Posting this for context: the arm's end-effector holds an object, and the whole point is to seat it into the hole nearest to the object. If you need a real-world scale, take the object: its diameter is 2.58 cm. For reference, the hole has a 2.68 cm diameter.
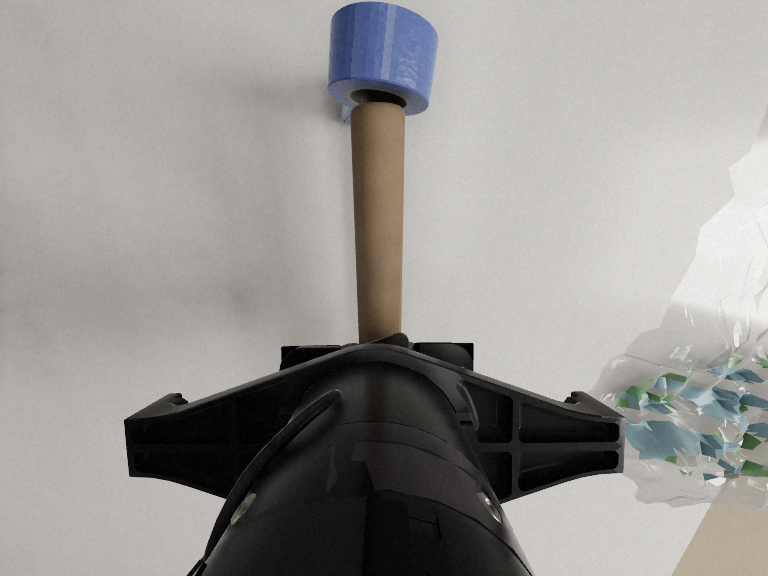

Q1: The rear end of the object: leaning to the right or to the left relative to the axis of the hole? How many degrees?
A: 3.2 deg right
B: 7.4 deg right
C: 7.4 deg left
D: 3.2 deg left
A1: B
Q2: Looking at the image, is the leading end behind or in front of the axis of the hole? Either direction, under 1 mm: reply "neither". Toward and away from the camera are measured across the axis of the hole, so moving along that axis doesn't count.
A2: In front
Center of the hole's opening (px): (378, 100)
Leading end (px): (377, 108)
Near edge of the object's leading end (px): (378, 100)
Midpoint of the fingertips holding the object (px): (380, 360)
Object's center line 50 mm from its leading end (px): (378, 218)
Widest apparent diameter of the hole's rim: 57 px
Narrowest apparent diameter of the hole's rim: 19 px
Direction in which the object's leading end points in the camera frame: [0.00, -0.95, -0.32]
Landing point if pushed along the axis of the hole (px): (378, 98)
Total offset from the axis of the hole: 0.32 cm
